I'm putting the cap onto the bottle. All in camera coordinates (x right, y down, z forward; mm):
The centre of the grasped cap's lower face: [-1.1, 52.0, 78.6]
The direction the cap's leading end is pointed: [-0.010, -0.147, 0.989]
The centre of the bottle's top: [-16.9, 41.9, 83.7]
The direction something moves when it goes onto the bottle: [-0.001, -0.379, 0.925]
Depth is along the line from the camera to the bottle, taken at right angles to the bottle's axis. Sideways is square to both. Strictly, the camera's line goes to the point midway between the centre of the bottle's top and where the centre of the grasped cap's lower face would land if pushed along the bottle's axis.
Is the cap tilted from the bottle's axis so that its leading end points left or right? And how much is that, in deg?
1° right
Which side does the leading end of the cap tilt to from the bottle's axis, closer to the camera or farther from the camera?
Farther
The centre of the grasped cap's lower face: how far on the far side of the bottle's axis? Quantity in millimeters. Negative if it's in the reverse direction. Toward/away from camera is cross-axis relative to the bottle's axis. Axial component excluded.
5.5
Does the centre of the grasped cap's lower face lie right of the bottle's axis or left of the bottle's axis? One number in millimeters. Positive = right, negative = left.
16.5
